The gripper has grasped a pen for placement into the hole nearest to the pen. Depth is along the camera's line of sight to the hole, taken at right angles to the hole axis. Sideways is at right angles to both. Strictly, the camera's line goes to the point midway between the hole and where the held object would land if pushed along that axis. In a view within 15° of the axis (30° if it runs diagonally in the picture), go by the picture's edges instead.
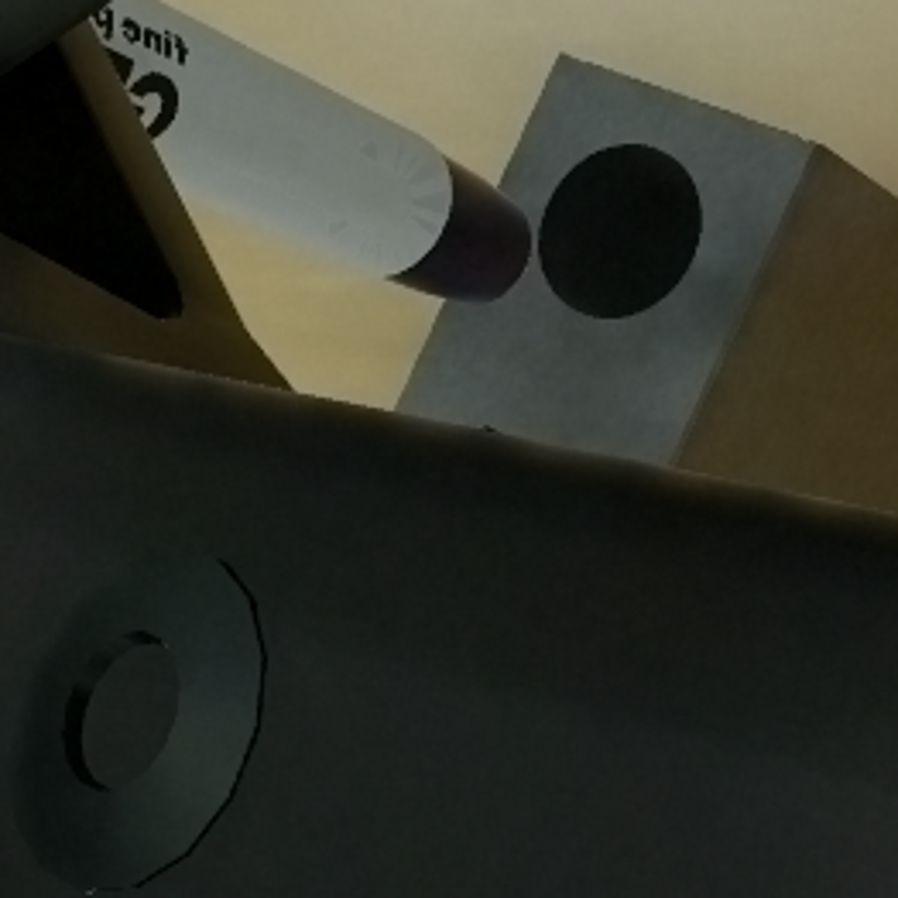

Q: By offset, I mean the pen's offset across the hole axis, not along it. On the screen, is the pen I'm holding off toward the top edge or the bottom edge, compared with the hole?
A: bottom
